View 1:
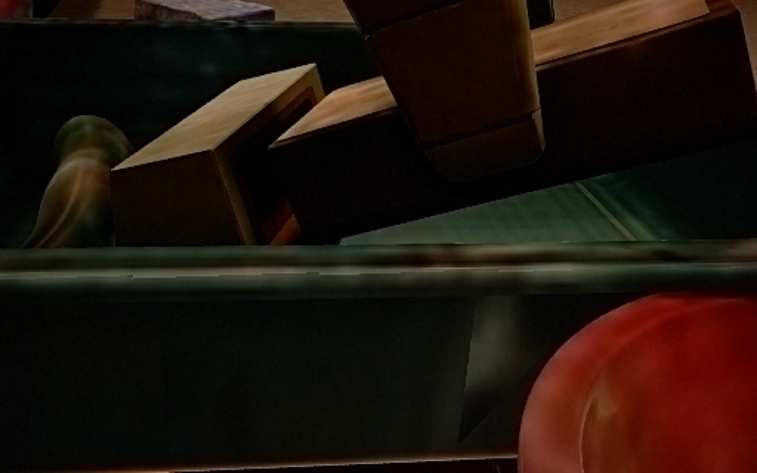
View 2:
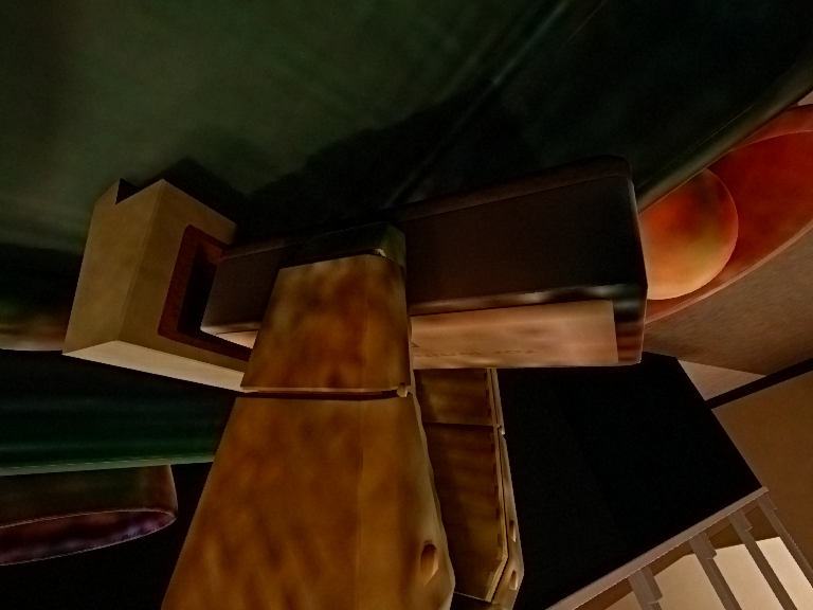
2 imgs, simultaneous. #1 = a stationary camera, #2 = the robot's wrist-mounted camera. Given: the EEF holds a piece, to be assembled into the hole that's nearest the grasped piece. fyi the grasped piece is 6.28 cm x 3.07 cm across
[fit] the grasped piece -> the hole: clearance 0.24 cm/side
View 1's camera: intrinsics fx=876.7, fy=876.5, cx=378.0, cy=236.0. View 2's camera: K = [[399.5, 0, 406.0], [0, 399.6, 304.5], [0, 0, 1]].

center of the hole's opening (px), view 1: [295, 178]
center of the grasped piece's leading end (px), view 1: [317, 162]
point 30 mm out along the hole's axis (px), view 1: [386, 160]
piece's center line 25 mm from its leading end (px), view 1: [392, 142]
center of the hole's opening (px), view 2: [265, 314]
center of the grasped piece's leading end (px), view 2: [275, 317]
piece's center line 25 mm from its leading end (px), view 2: [326, 311]
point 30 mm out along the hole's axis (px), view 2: [322, 301]
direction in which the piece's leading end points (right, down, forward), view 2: [-0.89, 0.09, 0.45]
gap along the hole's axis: 8.1 mm
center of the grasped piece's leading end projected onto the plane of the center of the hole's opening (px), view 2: [261, 320]
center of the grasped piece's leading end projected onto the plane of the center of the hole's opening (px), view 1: [293, 167]
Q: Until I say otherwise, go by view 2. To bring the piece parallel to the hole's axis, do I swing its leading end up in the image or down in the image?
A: down
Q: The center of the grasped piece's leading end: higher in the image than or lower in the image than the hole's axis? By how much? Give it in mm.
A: 2.0 mm lower
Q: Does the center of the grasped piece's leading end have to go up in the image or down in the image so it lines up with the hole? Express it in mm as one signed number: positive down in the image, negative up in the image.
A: -2.0
